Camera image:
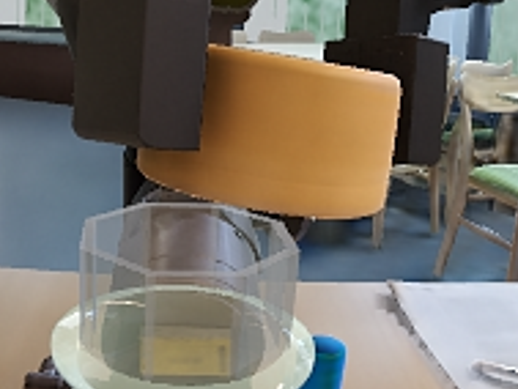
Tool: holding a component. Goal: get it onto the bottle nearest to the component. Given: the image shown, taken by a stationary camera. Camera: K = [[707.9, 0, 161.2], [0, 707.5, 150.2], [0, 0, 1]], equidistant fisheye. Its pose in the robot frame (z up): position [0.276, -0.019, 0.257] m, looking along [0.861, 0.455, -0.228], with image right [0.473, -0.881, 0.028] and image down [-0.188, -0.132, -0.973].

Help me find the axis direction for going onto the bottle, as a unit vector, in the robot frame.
[0.00, 0.00, -1.00]
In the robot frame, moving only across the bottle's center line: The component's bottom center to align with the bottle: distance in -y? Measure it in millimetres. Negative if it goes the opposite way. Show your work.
Move right ≈ -8.4 mm, along [0.38, -0.93, 0.00]
Move away from the camera ≈ -9.3 mm, along [0.93, 0.38, 0.00]
y: -8.4 × -0.93 + -9.3 × 0.38 = 4.3 mm
So: -4.3
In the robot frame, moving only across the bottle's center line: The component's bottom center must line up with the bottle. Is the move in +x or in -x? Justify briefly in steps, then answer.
Move right ≈ -8.4 mm, along [0.38, -0.93, 0.00]
Move away from the camera ≈ -9.3 mm, along [0.93, 0.38, 0.00]
x: -8.4 × 0.38 + -9.3 × 0.93 = -11.8 mm
So: -x
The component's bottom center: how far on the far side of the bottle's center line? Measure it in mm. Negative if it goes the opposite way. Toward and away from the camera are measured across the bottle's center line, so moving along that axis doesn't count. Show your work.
Bottom at [259, 184], bottle at [187, 234]
Gap along the axis ≈ 3.8 mm
Pushed straight on, it lands at [257, 213]
Its miss has a component of 24.8 px away from the camera
Scale that way ≈ 2.67 px/mm
Offset = 24.8 / 2.67 = 9.3 mm
So: 9.3
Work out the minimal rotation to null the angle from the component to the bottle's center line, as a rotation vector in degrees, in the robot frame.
[-4, -7, 0]
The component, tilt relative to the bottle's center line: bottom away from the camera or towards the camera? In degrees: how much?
towards, 5 deg
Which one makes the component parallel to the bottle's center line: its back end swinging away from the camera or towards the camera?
towards
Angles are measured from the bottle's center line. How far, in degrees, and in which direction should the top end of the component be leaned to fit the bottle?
6° to the left
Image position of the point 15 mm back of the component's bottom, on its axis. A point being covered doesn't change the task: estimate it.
[279, 66]
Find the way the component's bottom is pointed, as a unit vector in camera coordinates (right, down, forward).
[-0.15, 0.98, 0.15]
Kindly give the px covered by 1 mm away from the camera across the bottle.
3.0
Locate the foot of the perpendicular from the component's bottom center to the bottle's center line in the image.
[188, 203]
